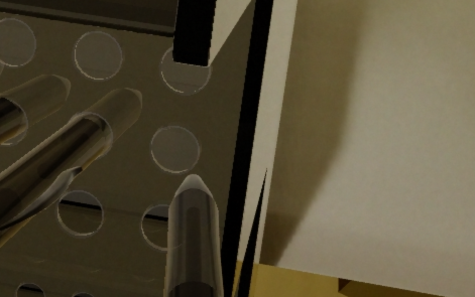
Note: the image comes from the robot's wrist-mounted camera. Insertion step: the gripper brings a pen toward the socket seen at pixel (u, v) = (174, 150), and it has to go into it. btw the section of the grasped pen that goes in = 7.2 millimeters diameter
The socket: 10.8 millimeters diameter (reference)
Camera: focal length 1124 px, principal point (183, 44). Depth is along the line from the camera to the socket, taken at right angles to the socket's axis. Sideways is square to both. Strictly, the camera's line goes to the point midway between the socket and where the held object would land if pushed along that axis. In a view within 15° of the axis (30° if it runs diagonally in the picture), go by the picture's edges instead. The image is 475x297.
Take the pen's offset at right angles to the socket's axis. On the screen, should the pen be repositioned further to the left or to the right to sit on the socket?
It should be repositioned further to the left.

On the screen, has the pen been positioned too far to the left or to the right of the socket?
It has been positioned too far to the right.

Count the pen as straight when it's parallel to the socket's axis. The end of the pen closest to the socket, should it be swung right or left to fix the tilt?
It should be swung right.

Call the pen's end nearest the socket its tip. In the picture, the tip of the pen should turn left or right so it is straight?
right

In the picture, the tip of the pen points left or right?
left

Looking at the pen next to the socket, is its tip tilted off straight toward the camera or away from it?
Its tip is tilted off toward the camera.

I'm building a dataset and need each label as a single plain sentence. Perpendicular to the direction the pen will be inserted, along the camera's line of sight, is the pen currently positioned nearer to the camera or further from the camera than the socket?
It is positioned further from the camera.

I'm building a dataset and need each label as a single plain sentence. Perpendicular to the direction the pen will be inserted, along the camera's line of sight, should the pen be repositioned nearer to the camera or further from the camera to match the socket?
It should be repositioned nearer to the camera.

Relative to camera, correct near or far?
Near
